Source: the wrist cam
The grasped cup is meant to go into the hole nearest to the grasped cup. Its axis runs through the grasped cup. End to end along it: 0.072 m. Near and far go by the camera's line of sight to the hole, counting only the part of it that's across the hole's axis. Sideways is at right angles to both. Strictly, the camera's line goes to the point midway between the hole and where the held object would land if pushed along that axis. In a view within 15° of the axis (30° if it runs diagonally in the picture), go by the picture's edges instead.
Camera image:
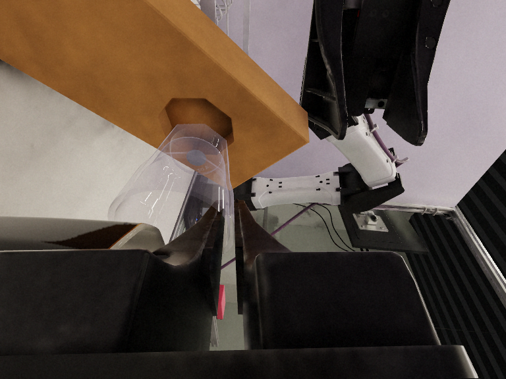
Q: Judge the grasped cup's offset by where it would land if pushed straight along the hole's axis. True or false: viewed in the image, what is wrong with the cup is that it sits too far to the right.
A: True
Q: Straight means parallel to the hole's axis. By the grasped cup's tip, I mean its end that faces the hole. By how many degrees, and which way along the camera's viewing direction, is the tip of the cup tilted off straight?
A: 12° away from the camera
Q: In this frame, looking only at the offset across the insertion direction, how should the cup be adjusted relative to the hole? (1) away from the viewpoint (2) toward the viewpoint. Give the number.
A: 2
